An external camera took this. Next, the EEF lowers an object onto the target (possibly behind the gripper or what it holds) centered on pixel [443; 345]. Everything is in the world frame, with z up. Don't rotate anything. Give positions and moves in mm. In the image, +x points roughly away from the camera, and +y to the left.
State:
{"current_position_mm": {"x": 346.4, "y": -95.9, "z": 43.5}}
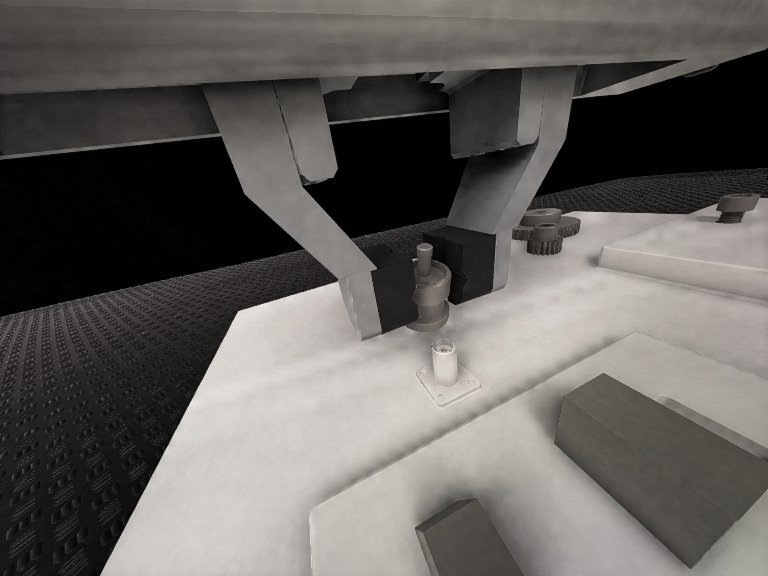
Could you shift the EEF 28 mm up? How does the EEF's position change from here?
{"x": 0.0, "y": 0.0, "z": 28.0}

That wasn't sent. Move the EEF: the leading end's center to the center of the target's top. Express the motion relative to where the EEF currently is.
{"x": 5.3, "y": -6.2, "z": -17.1}
